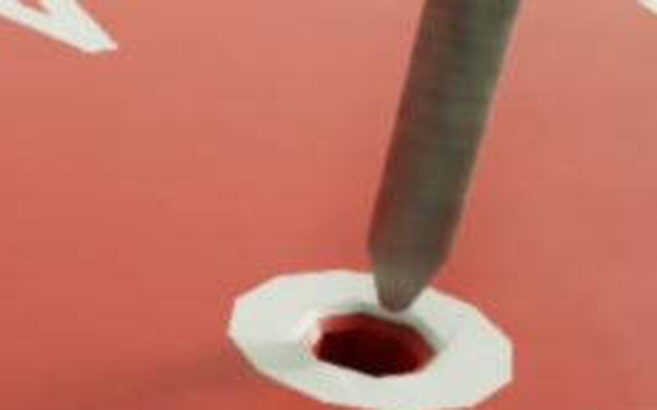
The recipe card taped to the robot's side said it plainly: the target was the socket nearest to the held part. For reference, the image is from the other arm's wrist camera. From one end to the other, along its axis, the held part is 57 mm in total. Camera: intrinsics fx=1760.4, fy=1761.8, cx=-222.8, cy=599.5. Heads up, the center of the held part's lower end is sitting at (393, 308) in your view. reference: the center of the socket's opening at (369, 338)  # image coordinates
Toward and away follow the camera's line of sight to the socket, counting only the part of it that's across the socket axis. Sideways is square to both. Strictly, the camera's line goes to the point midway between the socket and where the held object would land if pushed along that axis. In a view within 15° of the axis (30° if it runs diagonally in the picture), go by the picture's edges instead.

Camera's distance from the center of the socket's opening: 13.8 cm
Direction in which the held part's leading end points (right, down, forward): [-0.02, 0.79, 0.61]
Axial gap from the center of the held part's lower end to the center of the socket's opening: 2 mm
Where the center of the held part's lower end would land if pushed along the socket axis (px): (386, 332)
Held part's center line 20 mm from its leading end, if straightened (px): (462, 41)
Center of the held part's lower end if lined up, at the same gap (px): (375, 313)
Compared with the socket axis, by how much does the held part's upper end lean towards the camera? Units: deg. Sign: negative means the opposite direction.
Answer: -2
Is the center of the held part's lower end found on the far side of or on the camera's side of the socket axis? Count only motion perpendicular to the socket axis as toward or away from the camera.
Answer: Far side
